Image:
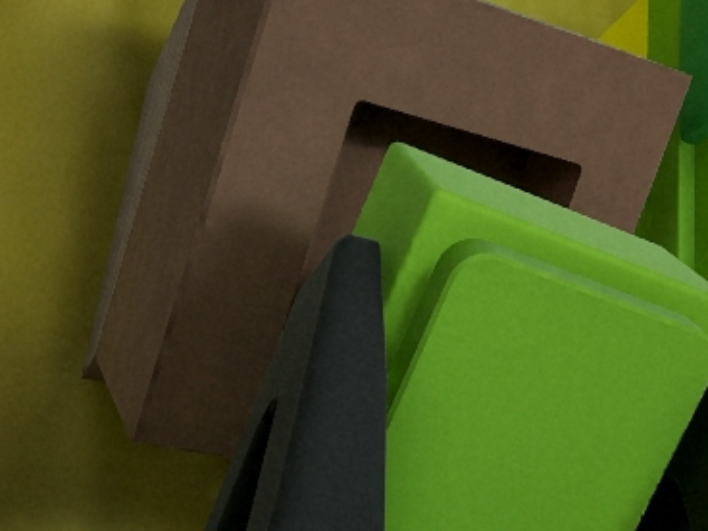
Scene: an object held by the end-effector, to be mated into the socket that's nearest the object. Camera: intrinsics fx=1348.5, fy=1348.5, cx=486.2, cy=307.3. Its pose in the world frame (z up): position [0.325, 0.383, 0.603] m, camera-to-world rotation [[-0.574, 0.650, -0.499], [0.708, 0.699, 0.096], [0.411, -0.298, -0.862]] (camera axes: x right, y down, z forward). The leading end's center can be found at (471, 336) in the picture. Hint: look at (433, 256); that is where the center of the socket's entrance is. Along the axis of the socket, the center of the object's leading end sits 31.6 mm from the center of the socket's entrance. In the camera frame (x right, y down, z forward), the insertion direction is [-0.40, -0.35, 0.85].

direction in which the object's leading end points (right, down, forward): [-0.26, -0.33, 0.91]
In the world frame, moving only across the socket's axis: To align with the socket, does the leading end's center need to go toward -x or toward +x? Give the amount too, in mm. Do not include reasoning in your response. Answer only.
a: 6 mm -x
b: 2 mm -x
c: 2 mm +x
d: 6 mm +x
a
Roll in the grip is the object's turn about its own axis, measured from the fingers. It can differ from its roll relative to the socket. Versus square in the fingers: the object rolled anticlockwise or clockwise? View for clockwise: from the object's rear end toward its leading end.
clockwise
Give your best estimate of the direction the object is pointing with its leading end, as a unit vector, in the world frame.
[-0.52, -0.32, -0.79]
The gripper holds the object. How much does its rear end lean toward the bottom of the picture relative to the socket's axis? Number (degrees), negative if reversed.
-2
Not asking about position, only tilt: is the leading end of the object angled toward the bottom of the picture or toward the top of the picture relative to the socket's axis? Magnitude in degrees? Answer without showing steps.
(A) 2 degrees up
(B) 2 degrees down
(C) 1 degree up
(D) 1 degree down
B
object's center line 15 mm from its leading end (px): (511, 392)
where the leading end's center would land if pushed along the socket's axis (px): (369, 242)
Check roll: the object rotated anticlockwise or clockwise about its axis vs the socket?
clockwise
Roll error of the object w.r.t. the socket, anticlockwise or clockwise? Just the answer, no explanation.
clockwise
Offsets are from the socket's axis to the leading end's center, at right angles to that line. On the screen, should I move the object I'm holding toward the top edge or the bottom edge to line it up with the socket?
bottom
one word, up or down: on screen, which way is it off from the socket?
up
